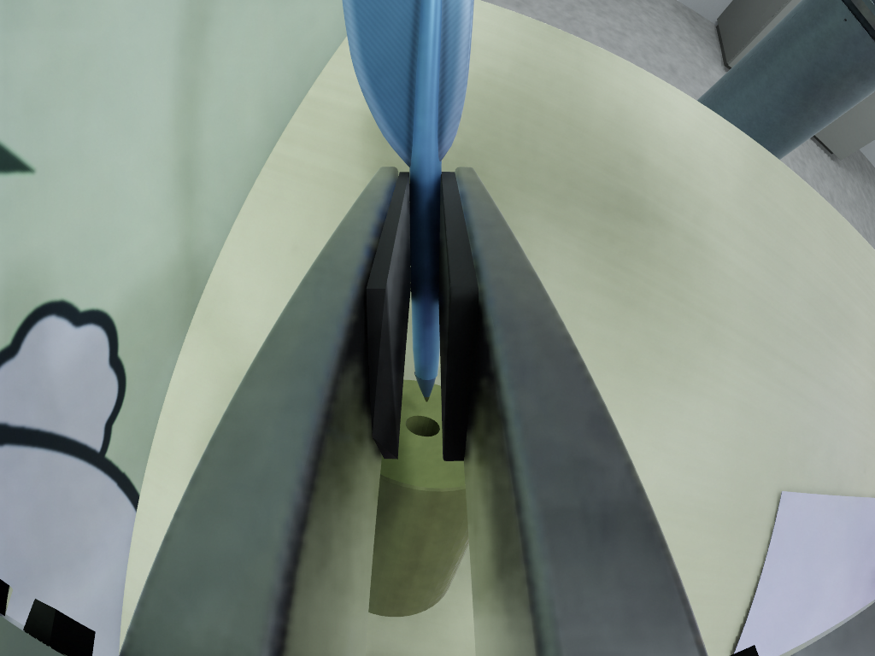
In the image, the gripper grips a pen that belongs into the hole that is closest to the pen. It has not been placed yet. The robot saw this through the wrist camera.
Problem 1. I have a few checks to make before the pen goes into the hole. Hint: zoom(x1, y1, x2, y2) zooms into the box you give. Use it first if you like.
zoom(360, 290, 520, 450)
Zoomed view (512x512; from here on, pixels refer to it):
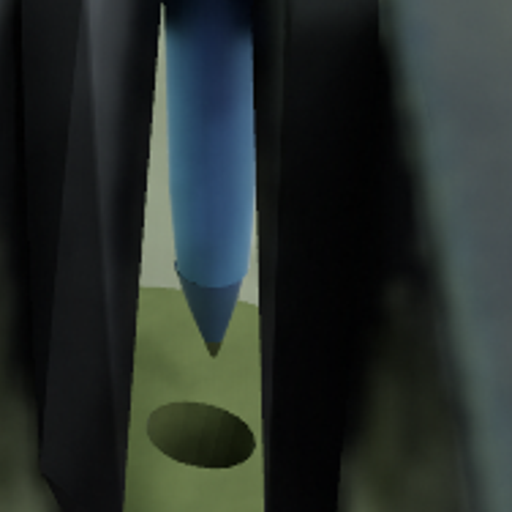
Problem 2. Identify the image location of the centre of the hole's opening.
(200, 434)
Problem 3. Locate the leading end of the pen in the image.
(213, 355)
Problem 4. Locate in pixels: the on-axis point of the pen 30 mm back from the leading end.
(205, 22)
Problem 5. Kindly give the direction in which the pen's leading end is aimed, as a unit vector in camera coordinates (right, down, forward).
[0.01, 0.88, 0.47]
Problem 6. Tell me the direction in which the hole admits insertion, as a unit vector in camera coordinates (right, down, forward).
[-0.21, 0.90, 0.39]
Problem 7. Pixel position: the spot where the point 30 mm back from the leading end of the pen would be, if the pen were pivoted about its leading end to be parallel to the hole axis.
(293, 18)
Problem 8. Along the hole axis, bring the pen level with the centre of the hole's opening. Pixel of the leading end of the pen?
(203, 399)
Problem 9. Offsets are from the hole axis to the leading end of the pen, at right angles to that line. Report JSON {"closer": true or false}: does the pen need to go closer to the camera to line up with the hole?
{"closer": true}
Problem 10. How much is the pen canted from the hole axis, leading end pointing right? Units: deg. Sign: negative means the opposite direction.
11.7
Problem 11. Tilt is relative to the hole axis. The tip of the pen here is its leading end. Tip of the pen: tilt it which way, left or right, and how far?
11.7° to the left
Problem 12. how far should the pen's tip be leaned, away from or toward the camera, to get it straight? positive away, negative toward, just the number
-6.4°
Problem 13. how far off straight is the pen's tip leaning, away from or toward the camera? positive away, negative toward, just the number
+6.4°
